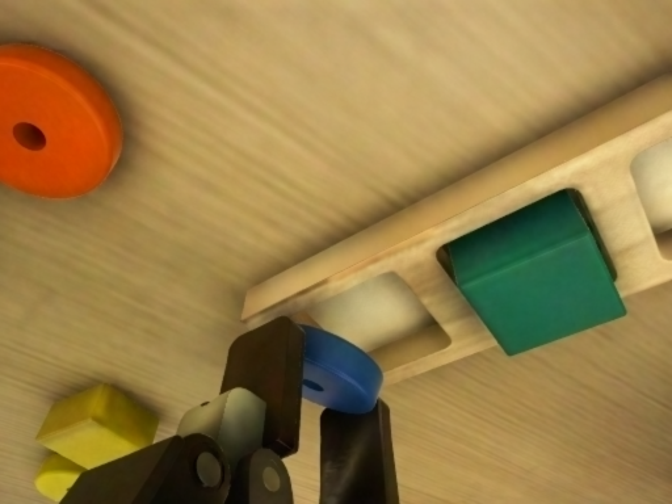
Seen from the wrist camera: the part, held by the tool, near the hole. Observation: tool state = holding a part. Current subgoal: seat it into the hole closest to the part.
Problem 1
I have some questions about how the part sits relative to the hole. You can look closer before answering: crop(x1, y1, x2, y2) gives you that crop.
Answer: crop(160, 114, 550, 504)
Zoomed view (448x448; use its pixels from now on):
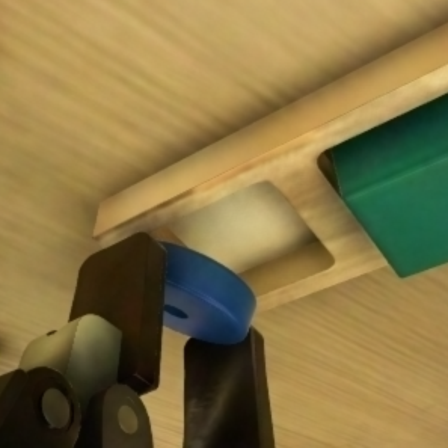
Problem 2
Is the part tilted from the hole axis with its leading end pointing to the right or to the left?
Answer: right
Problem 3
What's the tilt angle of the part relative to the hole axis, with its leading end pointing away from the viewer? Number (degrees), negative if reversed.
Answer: -16
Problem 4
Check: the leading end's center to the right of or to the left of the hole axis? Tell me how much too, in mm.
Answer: 14.0 mm left
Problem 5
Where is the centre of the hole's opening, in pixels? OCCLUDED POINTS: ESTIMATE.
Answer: [242, 251]
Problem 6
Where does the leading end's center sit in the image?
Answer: [189, 275]
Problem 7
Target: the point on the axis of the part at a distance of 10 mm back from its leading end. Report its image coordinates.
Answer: [174, 310]
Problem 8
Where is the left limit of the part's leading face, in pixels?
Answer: [124, 251]
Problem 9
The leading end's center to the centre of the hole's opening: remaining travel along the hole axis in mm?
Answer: 8.9 mm
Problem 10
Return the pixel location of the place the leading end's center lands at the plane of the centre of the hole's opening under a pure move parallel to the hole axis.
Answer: [191, 249]
